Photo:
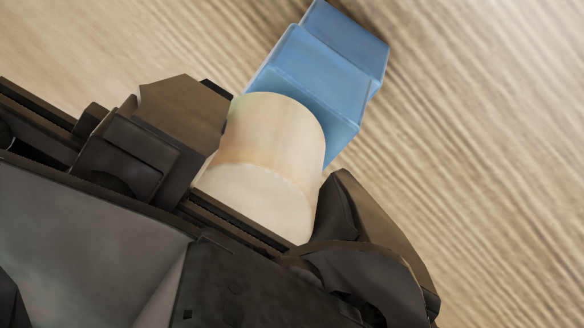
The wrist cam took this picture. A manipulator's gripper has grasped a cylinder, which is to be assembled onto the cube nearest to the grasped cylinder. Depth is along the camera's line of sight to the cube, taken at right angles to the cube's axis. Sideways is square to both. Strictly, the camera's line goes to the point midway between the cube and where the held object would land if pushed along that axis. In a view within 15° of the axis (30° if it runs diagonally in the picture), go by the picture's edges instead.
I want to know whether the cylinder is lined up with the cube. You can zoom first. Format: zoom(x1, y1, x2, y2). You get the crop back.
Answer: zoom(170, 0, 420, 250)
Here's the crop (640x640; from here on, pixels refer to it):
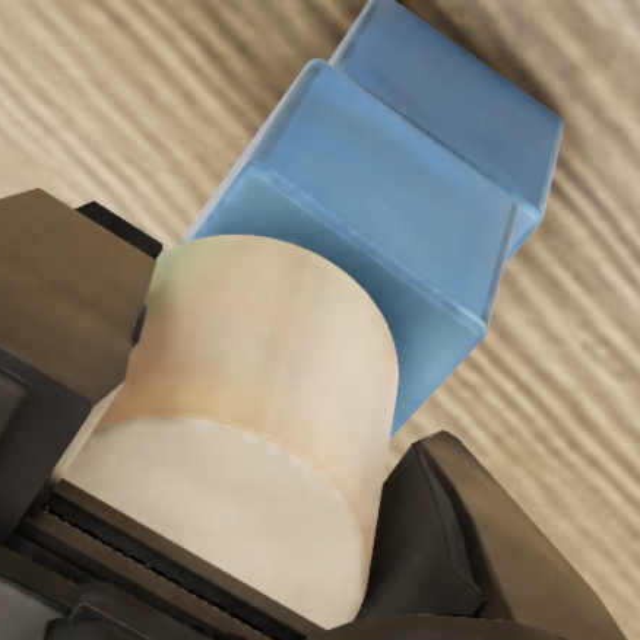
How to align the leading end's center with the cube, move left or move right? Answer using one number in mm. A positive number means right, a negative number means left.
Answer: +3.0
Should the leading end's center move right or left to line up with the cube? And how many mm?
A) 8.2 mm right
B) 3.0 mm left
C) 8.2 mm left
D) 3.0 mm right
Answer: D
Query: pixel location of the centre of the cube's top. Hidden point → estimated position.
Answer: [294, 342]
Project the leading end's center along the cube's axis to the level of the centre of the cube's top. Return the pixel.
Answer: [273, 317]
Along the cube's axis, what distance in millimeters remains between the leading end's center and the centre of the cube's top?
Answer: 9.1 mm
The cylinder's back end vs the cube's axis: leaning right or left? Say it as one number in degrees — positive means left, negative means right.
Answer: -5
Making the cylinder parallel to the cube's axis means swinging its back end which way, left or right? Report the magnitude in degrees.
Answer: 5° left
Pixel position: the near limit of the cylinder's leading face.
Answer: [305, 245]
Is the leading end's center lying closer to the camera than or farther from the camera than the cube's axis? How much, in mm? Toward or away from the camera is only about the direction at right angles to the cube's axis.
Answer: 1.6 mm closer
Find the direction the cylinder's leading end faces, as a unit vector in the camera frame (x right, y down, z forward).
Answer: [0.13, -0.57, 0.81]
